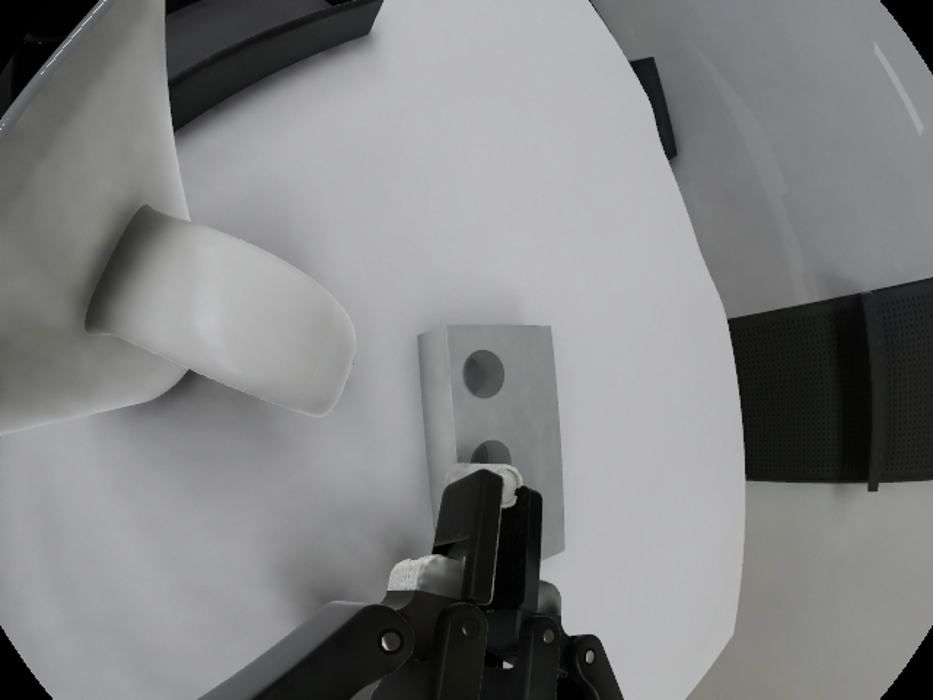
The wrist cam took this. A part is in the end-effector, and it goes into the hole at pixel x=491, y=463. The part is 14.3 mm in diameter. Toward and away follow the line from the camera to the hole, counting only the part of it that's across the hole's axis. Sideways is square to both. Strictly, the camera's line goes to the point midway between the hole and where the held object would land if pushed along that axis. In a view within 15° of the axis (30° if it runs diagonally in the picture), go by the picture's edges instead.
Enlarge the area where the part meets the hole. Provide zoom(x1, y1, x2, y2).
zoom(350, 360, 560, 570)
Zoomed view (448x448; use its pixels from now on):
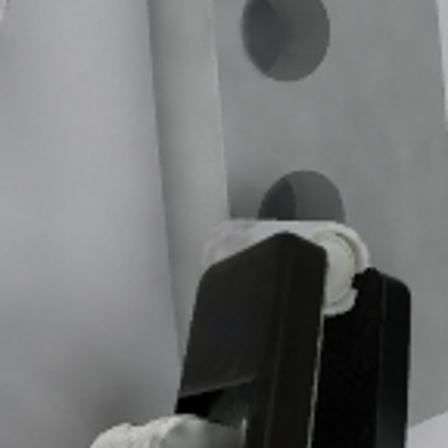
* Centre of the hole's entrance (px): [302, 221]
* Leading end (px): [236, 260]
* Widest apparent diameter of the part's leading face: 83 px
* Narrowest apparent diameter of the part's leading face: 74 px
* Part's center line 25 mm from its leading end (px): [321, 268]
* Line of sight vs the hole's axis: 34.2 degrees
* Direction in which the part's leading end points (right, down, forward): [-0.49, 0.25, 0.83]
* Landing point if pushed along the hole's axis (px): [233, 259]

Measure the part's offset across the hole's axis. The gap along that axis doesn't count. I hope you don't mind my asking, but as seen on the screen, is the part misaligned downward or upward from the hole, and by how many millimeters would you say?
Downward, 10.0 mm

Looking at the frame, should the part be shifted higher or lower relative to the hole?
Higher

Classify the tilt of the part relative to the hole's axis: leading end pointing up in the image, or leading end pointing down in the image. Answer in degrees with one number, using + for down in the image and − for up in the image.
7.6

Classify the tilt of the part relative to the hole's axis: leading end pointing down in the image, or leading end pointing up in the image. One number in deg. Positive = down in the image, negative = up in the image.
7.6

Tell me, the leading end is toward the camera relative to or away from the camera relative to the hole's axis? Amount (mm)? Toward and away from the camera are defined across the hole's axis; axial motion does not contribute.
Toward, 11.0 mm
